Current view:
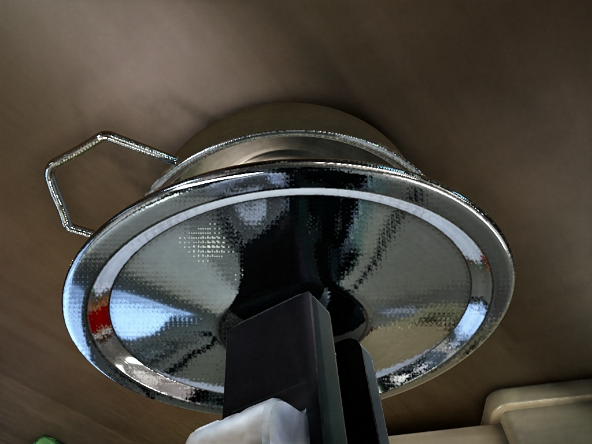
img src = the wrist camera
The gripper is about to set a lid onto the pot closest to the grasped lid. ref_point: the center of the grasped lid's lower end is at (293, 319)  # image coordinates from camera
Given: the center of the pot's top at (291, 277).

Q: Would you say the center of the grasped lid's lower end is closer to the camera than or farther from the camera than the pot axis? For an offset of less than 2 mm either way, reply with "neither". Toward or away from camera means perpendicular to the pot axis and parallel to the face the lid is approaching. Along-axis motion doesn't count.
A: Closer
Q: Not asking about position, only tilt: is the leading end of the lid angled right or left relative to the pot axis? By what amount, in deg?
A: 1° left
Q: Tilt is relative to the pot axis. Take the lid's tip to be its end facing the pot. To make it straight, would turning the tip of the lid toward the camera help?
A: No
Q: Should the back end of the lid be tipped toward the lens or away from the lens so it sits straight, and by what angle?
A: Toward the lens, 9°
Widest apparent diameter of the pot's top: 337 px
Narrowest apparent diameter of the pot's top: 246 px
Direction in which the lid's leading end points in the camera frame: [-0.08, -0.73, 0.68]
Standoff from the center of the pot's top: 32.3 mm
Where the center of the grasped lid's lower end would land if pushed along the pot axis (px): (286, 230)
